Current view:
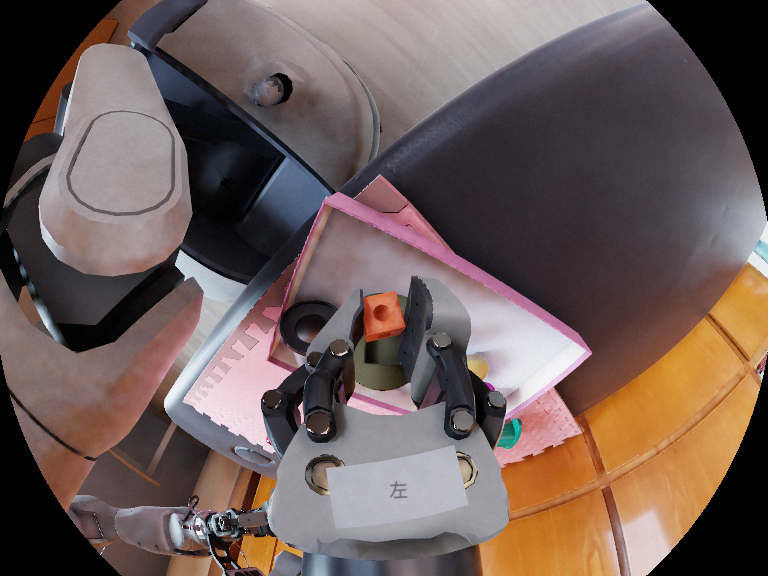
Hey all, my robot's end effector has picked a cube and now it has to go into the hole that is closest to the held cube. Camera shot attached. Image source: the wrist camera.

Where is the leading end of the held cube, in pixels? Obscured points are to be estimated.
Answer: x=378, y=321

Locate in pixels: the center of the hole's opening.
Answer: x=383, y=345

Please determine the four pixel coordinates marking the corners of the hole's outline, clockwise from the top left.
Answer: x=365, y=327, x=401, y=328, x=401, y=364, x=363, y=363

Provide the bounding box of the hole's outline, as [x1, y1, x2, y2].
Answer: [363, 327, 401, 364]

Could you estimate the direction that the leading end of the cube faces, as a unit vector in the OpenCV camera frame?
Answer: [-0.10, 0.35, 0.93]

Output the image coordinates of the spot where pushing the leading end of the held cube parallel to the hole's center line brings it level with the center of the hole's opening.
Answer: x=379, y=330

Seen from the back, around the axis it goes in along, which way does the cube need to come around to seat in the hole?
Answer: Clockwise

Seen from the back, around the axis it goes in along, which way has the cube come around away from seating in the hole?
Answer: Counterclockwise

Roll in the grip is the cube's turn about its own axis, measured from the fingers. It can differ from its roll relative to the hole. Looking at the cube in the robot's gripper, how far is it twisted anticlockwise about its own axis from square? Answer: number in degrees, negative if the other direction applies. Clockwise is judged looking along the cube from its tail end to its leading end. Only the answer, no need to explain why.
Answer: 14.5

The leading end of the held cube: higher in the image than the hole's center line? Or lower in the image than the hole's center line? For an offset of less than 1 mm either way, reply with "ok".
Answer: higher

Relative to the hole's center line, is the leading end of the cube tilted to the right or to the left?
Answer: left

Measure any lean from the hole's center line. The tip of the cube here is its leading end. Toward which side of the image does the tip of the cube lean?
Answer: Left
